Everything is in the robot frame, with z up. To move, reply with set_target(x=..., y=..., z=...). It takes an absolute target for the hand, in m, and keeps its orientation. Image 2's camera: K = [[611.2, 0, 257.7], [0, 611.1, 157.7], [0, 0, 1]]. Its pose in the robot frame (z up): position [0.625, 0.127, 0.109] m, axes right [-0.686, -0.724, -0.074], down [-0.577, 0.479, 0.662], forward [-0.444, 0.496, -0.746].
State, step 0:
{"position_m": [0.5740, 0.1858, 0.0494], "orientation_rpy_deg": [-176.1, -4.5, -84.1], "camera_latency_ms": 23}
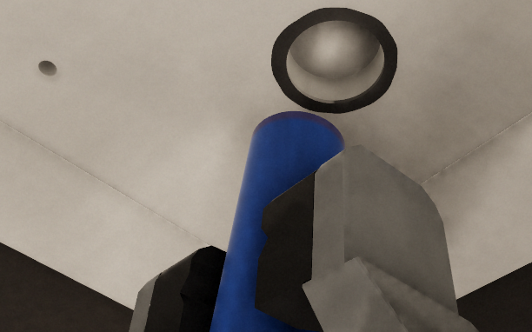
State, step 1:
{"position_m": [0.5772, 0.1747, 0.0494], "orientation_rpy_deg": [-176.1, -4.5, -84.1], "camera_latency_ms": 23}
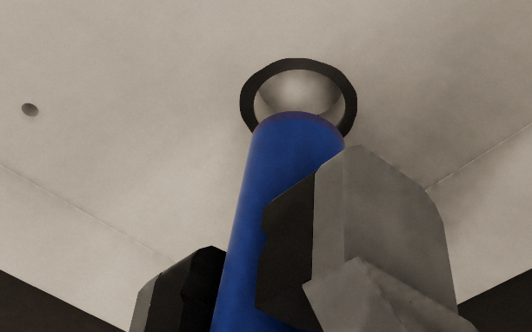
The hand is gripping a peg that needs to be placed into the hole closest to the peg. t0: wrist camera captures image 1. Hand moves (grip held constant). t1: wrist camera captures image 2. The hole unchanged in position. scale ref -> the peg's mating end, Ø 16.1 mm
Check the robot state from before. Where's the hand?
[0.5772, 0.1747, 0.0494]

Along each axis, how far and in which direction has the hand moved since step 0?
[0.0032, -0.0111, 0.0000]
